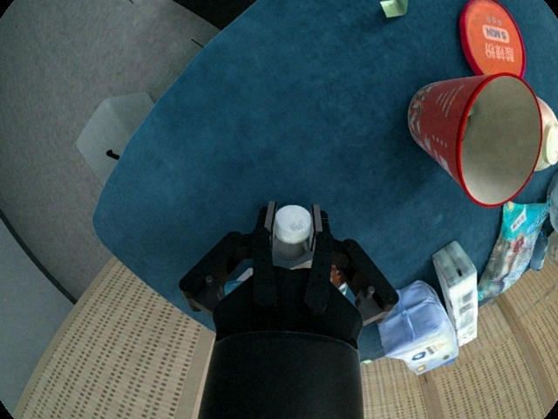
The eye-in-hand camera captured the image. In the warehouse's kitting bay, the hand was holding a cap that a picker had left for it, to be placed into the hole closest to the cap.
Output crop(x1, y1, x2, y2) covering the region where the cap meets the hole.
crop(250, 210, 350, 310)
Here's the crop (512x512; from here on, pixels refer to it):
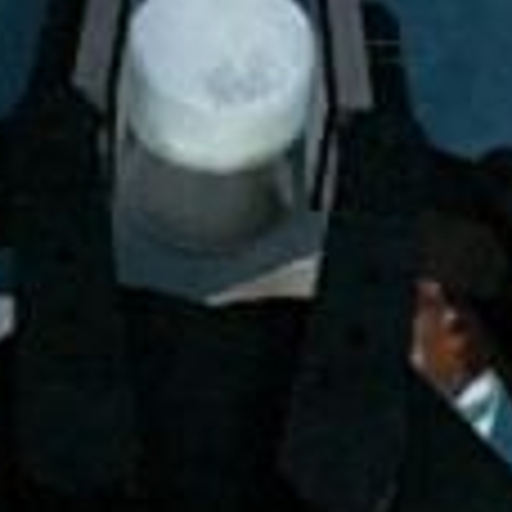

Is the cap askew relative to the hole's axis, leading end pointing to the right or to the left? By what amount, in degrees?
Right, 1°
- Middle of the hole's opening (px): (207, 180)
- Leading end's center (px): (216, 100)
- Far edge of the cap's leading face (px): (223, 34)
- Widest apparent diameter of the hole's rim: 172 px
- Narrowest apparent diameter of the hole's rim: 133 px
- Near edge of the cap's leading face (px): (209, 173)
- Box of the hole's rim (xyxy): [121, 116, 293, 251]
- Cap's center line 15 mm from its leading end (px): (221, 41)
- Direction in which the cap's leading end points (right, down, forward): [-0.01, 0.70, 0.71]
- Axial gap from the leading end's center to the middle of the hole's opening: 21.9 mm
